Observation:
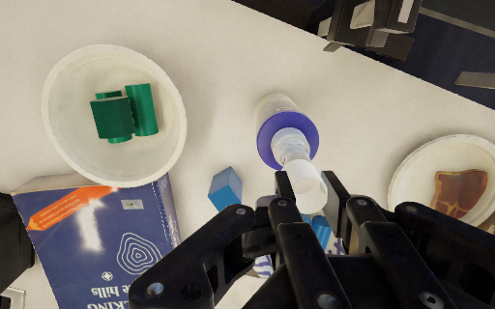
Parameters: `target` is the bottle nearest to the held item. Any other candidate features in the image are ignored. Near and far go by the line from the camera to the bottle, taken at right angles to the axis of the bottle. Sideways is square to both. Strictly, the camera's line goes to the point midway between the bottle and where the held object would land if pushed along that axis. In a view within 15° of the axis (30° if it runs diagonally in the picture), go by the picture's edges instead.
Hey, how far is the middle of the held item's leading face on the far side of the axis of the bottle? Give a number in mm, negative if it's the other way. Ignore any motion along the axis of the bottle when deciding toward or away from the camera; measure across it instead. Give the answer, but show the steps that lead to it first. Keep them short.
Leading end at (298, 177), bottle at (298, 165)
Gap along the axis ≈ 2.0 mm
Pushed straight on, it lands at (297, 176)
Its miss has a component of 9.8 px further from the camera
Scale that way ≈ 1.43 px/mm
Offset = 9.8 / 1.43 = 6.9 mm
So: 6.9
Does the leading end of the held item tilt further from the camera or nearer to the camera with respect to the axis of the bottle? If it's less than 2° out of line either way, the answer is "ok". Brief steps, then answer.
If it were straight, the held item would be seen about 25° from end-on
It's seen about 21° from end-on
Its back end leans 25 - 21 = 4° nearer to the camera, so its leading end points further from the camera
So: further
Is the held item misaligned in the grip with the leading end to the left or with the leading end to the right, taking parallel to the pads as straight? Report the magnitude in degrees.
0°
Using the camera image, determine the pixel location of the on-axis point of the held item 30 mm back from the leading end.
(308, 195)
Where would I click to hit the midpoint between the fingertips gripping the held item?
(302, 184)
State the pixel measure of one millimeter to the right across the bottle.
1.6
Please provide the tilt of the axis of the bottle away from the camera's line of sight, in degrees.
23°
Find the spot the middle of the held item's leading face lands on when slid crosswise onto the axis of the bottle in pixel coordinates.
(298, 166)
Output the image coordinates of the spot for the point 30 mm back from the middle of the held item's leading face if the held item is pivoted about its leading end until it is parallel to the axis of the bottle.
(307, 199)
